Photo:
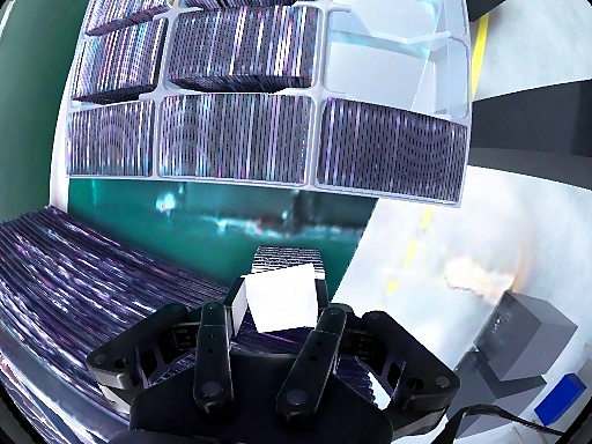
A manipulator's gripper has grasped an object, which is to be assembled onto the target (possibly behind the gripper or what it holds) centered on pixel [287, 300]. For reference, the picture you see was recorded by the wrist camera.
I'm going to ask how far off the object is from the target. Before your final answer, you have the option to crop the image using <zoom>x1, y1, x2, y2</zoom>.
<zoom>180, 180, 350, 350</zoom>
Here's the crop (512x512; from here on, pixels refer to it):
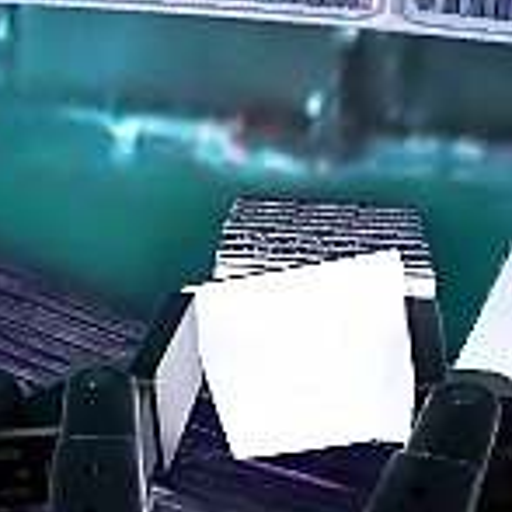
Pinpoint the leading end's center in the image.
[311, 358]
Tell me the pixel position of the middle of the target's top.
[321, 361]
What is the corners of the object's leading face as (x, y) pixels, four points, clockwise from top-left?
[179, 283], [399, 243], [436, 423], [235, 454]
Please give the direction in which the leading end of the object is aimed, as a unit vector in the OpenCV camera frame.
[0.02, -0.19, 0.98]
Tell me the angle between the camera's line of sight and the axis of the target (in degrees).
33.6
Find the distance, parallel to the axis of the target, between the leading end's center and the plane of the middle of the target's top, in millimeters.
4 mm
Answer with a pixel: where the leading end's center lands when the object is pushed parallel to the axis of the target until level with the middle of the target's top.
[313, 348]
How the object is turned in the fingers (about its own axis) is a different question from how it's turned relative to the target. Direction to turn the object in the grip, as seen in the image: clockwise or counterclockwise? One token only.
clockwise
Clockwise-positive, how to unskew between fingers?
+13.1°
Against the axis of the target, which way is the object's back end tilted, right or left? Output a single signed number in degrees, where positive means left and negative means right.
-0.6
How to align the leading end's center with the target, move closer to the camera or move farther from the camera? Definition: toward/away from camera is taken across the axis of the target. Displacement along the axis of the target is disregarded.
Farther
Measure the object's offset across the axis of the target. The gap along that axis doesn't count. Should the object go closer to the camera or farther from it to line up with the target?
Farther
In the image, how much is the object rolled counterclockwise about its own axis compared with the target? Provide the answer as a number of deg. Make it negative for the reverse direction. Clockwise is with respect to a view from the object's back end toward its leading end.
+14.5
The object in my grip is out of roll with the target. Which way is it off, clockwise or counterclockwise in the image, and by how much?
Counterclockwise, by 14.5°.
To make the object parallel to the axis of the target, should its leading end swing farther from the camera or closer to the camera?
Closer
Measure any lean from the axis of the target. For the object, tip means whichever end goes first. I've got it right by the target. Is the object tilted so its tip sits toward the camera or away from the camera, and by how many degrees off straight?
Tip away from the camera, 4.9°
